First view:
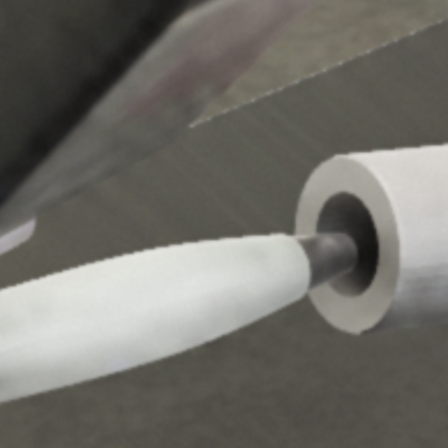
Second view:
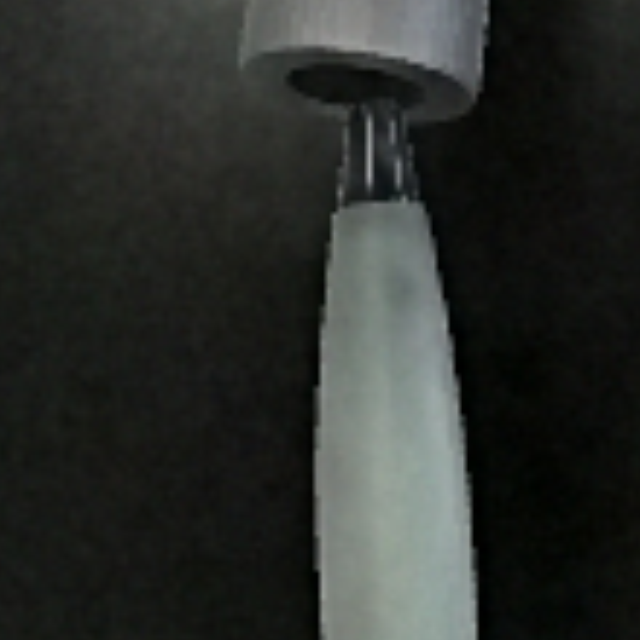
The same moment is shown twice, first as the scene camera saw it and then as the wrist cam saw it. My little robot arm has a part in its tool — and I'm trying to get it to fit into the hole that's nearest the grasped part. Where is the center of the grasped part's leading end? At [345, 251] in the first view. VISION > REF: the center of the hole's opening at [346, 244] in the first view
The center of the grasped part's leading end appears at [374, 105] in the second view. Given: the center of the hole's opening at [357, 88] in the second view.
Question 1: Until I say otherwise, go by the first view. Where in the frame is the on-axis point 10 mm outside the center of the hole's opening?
[267, 253]
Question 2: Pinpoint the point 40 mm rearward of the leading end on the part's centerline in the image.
[53, 332]
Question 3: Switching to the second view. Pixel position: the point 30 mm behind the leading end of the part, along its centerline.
[393, 509]
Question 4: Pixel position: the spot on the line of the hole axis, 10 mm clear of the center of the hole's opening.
[338, 214]
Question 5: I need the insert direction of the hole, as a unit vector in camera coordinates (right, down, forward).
[0.11, -0.94, 0.31]
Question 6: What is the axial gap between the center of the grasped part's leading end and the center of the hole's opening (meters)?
0.0013 m
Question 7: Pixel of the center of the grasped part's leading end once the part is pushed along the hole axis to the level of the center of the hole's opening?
[376, 89]
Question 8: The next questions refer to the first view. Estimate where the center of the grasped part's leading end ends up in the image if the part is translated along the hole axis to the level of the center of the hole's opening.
[355, 250]
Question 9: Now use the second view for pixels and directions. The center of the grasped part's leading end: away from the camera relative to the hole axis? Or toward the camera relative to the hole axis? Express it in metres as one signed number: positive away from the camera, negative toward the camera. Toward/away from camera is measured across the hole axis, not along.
-0.0004
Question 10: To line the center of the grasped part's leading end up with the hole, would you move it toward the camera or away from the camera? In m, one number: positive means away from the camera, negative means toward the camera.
0.0004
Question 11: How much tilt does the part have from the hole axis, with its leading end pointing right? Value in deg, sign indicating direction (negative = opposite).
-10
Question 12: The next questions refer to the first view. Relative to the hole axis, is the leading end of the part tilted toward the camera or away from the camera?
Away
